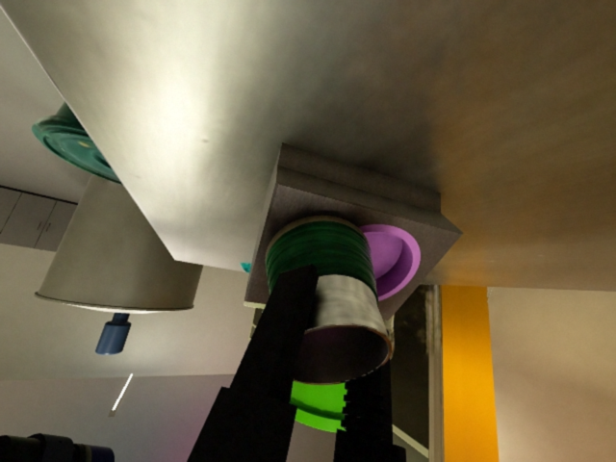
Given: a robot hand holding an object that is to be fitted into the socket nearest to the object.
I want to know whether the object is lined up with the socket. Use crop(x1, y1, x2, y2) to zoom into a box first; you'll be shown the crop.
crop(130, 140, 440, 450)
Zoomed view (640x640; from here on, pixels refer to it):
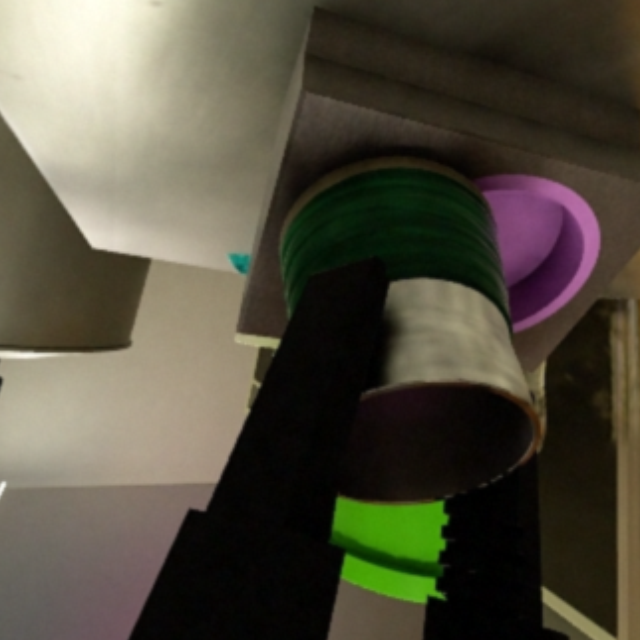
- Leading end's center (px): [388, 246]
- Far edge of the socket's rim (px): [499, 328]
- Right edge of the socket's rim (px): [584, 242]
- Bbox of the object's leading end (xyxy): [280, 155, 494, 317]
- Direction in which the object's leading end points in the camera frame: [-0.07, -0.57, 0.82]
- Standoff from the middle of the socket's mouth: 5 mm
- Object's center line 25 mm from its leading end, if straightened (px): [401, 321]
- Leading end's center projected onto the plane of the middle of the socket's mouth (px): [386, 234]
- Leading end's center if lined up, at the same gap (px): [490, 282]

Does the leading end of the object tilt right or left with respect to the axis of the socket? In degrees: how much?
1 deg right

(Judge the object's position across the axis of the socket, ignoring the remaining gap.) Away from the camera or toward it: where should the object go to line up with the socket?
Away from it

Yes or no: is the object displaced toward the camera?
Yes
